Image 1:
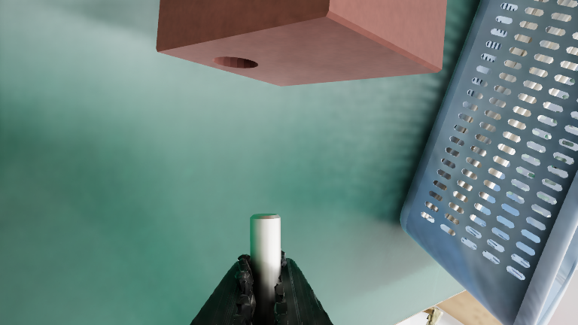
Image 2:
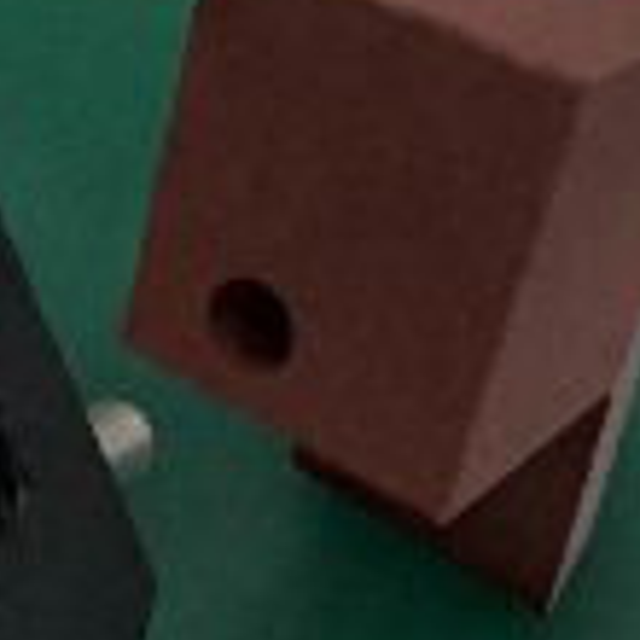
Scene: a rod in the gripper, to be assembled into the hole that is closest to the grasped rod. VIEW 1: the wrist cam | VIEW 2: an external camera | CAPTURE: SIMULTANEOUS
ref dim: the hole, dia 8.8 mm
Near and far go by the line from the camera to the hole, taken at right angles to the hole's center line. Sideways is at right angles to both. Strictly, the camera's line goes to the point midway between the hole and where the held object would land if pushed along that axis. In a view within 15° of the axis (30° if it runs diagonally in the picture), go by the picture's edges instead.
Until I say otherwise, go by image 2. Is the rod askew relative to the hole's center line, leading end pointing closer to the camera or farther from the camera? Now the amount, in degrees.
5° farther
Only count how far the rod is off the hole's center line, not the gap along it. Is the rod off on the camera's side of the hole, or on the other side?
the camera's side
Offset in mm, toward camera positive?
8 mm
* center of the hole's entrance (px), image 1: (235, 62)
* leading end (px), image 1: (265, 214)
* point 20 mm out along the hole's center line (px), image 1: (227, 166)
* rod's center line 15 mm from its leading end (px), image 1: (265, 291)
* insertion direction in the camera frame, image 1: [0.08, -1.00, 0.02]
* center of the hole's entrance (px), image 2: (248, 327)
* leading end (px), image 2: (121, 437)
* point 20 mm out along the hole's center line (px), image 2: (107, 403)
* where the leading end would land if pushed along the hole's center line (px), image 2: (330, 318)
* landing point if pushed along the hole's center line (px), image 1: (276, 68)
